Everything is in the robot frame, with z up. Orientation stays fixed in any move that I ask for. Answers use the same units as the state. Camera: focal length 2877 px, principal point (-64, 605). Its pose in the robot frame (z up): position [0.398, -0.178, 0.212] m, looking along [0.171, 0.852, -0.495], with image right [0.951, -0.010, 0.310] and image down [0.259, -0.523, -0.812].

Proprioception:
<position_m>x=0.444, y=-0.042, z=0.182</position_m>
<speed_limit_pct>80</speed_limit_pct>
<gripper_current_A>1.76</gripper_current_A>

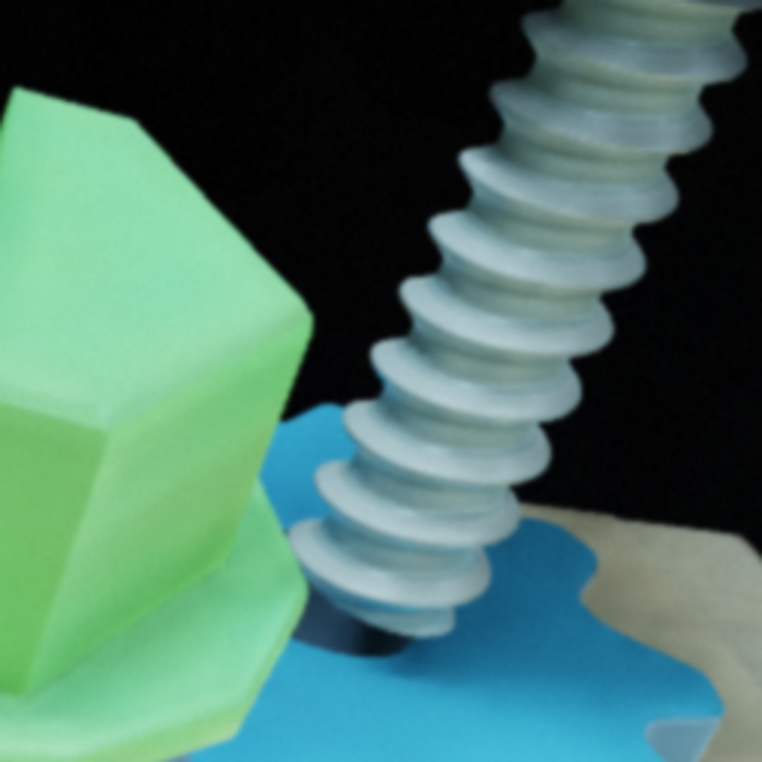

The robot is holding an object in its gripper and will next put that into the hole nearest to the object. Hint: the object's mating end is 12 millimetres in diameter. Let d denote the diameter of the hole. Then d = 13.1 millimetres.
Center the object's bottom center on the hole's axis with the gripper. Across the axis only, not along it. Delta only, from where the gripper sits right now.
x=-0.002, y=0.002, z=0.000

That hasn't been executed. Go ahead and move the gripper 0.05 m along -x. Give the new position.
x=0.394, y=-0.042, z=0.182
